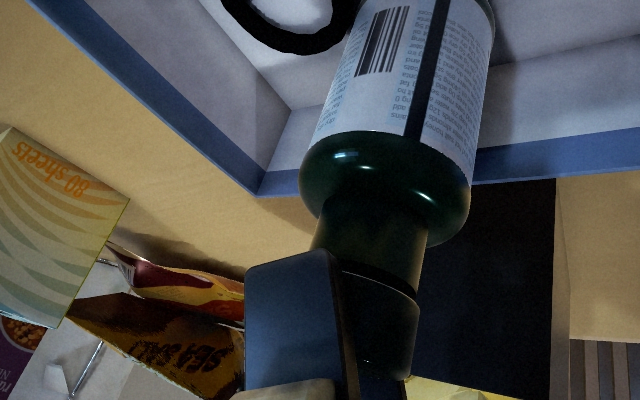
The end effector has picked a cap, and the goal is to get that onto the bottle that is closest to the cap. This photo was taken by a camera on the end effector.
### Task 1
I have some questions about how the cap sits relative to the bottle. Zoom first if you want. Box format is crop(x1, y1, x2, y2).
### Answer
crop(220, 170, 450, 400)
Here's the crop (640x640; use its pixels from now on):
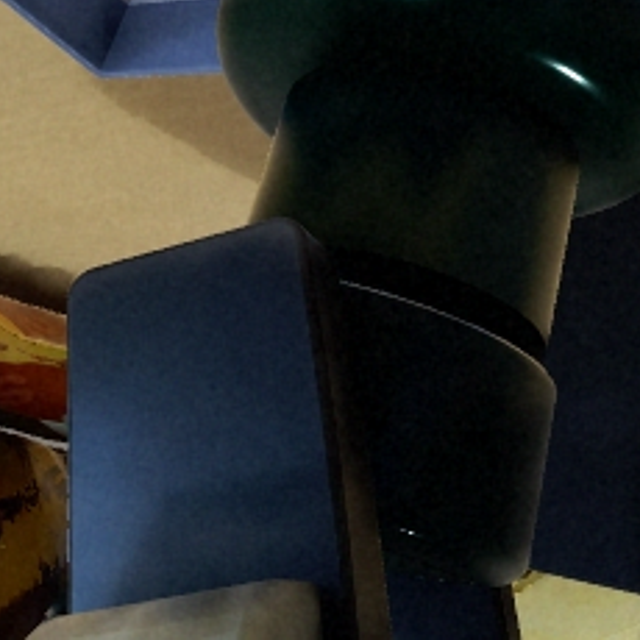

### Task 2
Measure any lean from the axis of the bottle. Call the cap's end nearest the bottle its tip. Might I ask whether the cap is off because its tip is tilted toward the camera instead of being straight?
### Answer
Yes

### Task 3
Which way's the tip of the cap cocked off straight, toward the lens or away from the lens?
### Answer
Toward

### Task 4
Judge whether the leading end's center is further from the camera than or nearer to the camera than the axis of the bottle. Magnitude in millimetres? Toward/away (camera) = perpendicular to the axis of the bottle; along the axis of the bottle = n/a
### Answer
0 mm

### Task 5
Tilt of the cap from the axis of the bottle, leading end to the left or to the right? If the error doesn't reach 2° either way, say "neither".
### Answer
neither
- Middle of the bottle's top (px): (384, 314)
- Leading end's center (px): (348, 338)
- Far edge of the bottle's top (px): (371, 358)
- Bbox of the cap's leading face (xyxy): [151, 259, 558, 404]
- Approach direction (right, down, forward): [0.28, -0.85, 0.46]
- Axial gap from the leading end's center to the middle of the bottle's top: 3 mm
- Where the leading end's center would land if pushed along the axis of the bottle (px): (357, 306)
